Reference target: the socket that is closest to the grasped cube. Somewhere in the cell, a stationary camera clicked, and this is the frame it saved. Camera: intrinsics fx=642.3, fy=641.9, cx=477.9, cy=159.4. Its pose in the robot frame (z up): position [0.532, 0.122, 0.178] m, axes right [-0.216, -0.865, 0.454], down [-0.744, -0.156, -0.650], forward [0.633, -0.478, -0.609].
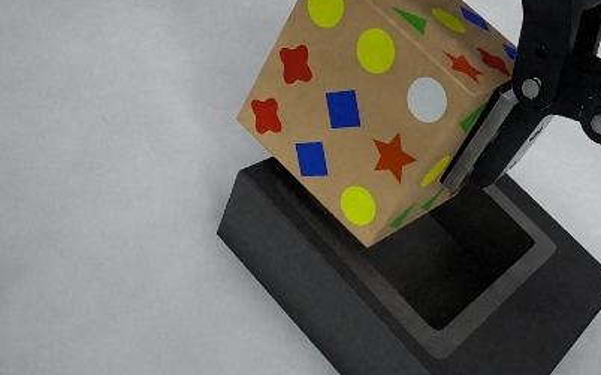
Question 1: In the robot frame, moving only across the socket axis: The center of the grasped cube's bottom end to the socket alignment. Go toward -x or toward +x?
-x
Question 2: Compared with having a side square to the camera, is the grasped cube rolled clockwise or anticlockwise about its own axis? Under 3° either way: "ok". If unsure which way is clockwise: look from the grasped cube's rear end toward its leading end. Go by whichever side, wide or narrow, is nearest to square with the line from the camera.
clockwise
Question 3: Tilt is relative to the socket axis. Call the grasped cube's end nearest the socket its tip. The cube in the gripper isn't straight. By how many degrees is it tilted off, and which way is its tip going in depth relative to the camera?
12.0°, tip toward the camera
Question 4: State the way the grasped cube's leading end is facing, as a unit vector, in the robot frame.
[-0.14, 0.17, -0.98]
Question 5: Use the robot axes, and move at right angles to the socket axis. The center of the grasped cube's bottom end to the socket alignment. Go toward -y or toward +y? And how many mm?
25.7 mm -y
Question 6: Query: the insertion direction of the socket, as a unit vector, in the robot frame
[0.00, 0.00, -1.00]
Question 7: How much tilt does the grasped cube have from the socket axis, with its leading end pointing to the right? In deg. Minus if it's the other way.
-4.1
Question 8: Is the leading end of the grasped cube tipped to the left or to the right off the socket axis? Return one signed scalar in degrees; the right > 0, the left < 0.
-4.1
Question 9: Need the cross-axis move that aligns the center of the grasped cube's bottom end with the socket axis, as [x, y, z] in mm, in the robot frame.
[-13.8, -25.7, 0.0]
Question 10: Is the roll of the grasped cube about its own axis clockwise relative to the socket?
no
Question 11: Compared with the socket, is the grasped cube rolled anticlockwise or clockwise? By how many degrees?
2.2° anticlockwise
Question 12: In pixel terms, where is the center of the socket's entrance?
(428, 217)
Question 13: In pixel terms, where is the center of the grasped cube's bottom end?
(353, 162)
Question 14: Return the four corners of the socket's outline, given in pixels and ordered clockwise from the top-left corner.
(300, 188), (421, 129), (537, 242), (436, 334)
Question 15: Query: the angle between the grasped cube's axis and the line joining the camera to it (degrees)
58.2
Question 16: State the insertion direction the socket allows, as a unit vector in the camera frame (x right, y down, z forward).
[-0.45, 0.65, 0.61]
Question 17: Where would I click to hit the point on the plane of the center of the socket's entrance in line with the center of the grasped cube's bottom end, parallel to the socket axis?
(348, 173)
